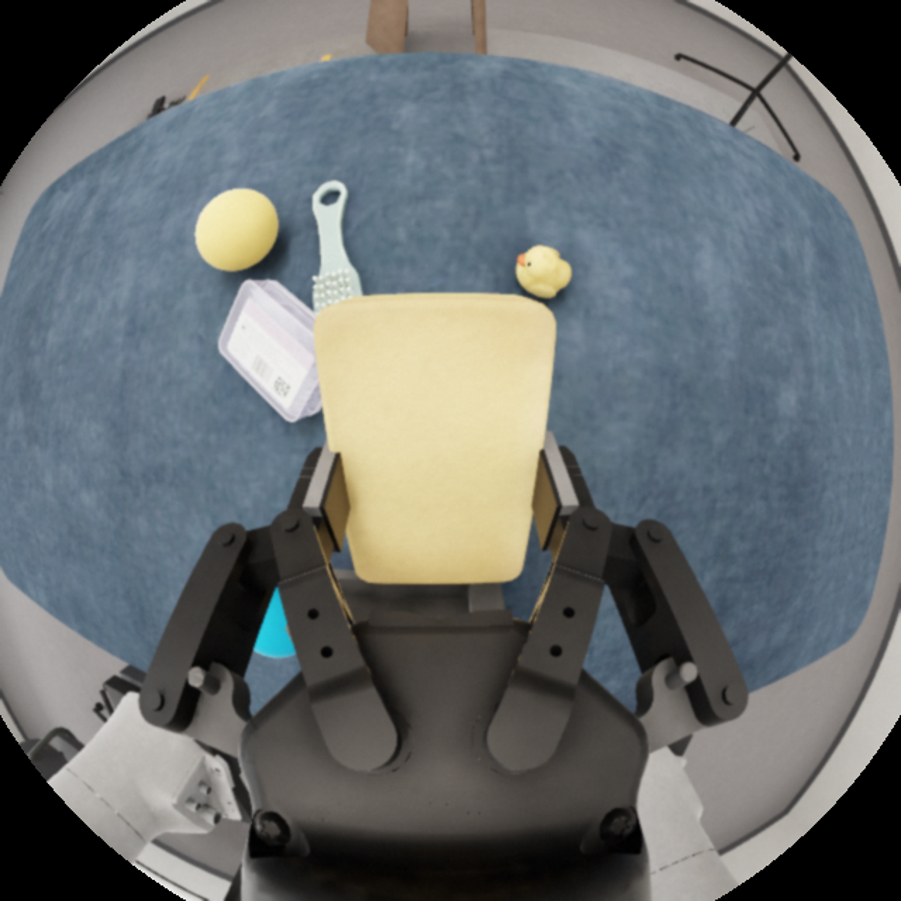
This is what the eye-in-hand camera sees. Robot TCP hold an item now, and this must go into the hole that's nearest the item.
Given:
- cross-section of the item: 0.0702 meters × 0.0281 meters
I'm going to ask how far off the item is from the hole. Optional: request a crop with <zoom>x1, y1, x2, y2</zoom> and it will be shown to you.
<zoom>250, 220, 730, 700</zoom>
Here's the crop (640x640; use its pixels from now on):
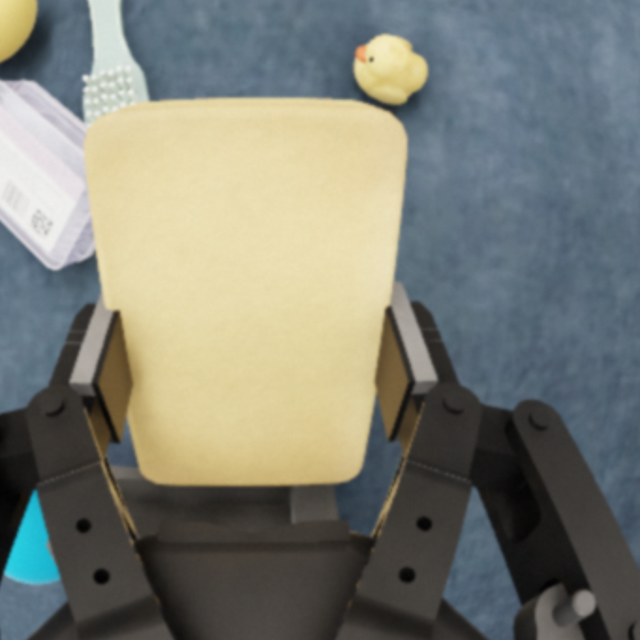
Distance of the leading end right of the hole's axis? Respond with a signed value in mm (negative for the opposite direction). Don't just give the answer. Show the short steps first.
Leading end at [250, 457], hole at [198, 509]
Gap along the axis ≈ 27.7 mm
Pushed straight in, it lands at [252, 509]
Its miss has a component of 54.3 px right
Scale that way ≈ 2.68 px/mm
Offset = 54.3 / 2.68 = 20.3 mm
So: +20.3
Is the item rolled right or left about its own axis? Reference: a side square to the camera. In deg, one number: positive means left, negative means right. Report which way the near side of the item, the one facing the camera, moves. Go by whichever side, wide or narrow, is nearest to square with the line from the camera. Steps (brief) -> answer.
Across its leading end, its midline runs from [157, 456] to [344, 454]
Square to the camera, that would run from [157, 457] to [344, 453]
So it's rolled about 1° left
So: +1
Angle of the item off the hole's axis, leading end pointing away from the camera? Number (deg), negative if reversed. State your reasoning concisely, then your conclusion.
Leading end at [250, 457]
50 mm back along its center line: [248, 330]
If it were straight, that would be at [247, 325]
The difference has a component of 4.8 px toward the camera
At about 1.72 px/mm, that's 4.8 / 1.72 = 2.8 mm
Its back end leans asin(2.8 / 50) = 3° that way, so its leading end points away from the camera
So: +3
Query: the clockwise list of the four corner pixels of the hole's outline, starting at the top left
[115, 478], [292, 482], [296, 540], [97, 533]
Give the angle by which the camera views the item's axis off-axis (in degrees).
43°
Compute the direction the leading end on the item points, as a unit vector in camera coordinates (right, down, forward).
[0.00, 0.88, 0.48]
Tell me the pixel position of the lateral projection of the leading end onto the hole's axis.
[190, 457]
